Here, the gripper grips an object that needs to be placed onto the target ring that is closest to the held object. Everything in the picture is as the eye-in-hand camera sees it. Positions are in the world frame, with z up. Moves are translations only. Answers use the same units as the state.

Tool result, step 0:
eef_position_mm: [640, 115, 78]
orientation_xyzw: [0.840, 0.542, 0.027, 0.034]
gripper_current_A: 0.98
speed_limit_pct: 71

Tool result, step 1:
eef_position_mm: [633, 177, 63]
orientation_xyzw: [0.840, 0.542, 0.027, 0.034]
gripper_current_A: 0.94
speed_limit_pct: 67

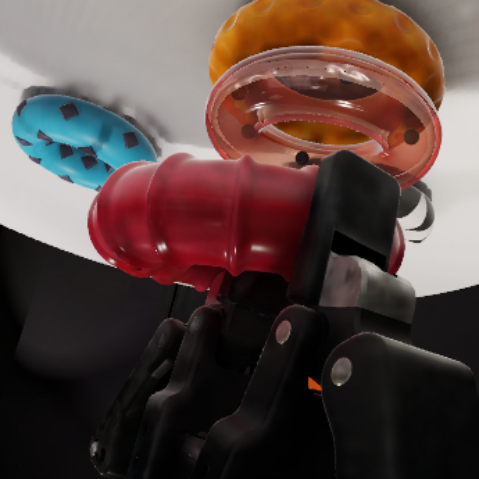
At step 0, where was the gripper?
[640, 115, 78]
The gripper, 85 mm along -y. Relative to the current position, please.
[0, -85, 0]
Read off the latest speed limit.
67%
